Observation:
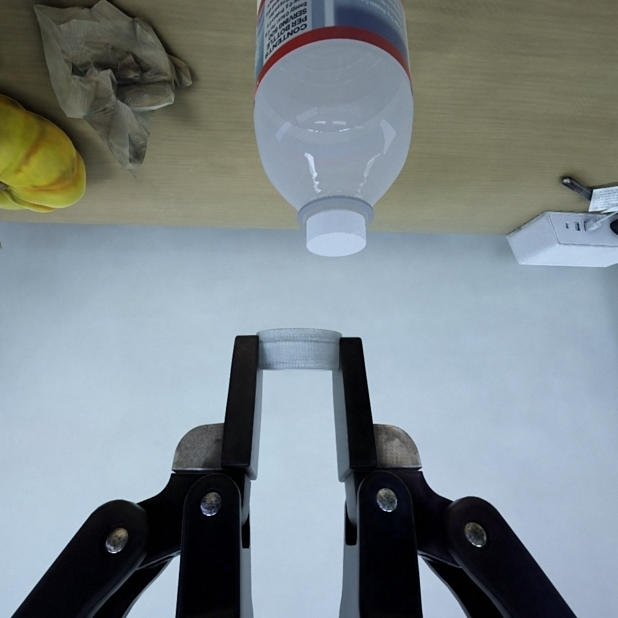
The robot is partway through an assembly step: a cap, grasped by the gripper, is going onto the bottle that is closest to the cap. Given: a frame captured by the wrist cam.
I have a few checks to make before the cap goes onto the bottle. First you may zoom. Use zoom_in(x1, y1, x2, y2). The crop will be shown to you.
zoom_in(210, 160, 460, 410)
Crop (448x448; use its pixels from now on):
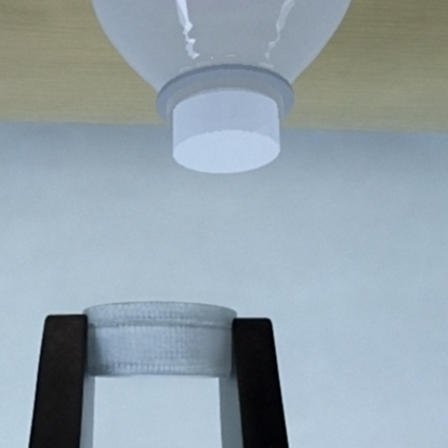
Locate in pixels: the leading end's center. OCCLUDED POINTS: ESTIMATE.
(160, 312)
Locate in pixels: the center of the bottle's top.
(226, 154)
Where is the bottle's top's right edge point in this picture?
(279, 152)
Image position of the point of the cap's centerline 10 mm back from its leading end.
(159, 368)
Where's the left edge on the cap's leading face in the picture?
(83, 312)
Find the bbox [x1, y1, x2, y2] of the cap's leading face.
[82, 301, 237, 321]
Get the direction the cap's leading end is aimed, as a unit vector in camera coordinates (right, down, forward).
[0.00, -0.98, 0.21]
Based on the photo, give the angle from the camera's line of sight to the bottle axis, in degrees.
67°
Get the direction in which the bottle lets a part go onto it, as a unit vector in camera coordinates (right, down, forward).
[-0.01, -0.98, 0.22]
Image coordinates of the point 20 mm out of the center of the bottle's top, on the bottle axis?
(229, 246)
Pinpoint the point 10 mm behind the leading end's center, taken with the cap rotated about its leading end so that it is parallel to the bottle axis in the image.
(160, 368)
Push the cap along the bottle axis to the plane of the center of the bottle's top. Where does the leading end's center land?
(159, 138)
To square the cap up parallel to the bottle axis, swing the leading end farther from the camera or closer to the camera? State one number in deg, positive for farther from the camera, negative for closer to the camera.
+1
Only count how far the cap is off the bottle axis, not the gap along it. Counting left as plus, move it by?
-13 mm
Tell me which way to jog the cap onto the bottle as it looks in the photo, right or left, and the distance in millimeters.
Right, 13 millimeters
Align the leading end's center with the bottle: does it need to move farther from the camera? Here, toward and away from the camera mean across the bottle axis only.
yes
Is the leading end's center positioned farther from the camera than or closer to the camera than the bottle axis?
closer
